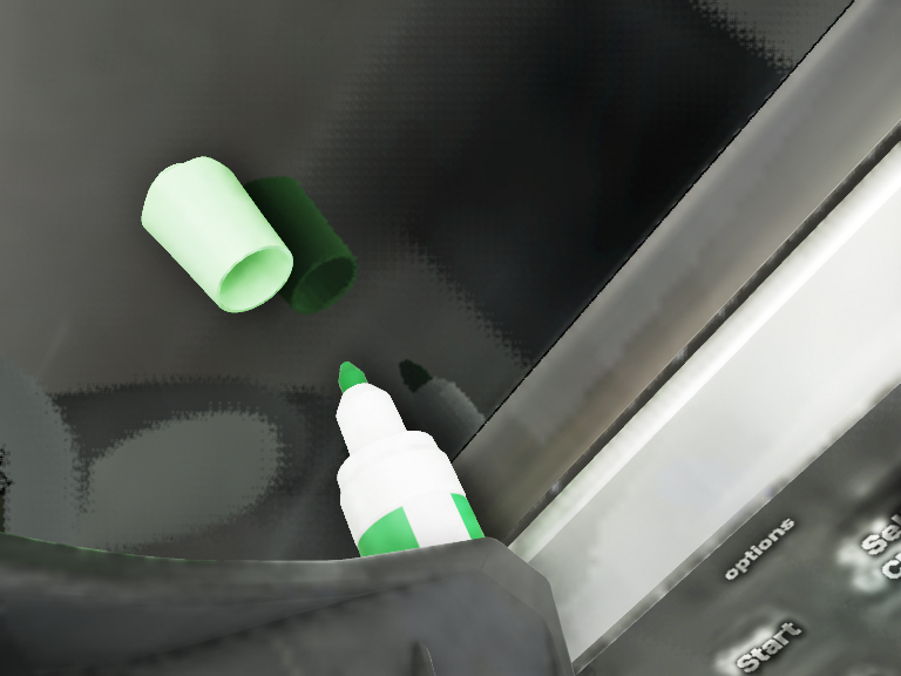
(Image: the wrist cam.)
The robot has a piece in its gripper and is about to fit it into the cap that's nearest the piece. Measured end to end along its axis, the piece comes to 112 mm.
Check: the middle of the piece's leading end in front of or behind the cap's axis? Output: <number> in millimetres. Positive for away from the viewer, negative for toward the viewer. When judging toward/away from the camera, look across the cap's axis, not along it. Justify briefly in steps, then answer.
Leading end at [345, 364], cap at [255, 279]
Gap along the axis ≈ 23.8 mm
Pushed straight in, it lands at [266, 270]
Its miss has a component of 0.4 px toward the viewer
Scale that way ≈ 3.25 px/mm
Offset = 0.4 / 3.25 = 0.1 mm
Answer: -0.1

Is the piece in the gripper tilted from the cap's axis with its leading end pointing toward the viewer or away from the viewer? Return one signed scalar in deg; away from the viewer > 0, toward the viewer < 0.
8

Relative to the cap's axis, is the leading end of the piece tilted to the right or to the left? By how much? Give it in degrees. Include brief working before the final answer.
Leading end at [345, 364]
30 mm back along its center line: [412, 523]
If it were straight, that would be at [460, 501]
The difference has a component of 50.0 px to the left
At about 6.81 px/mm, that's 50.0 / 6.81 = 7.3 mm
Its tail end leans asin(7.3 / 30) = 14° that way, so its leading end points to the right
Answer: Right, 14°

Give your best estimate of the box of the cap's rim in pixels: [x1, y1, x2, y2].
[219, 248, 289, 309]

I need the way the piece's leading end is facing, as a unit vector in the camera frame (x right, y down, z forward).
[-0.40, -0.75, 0.52]
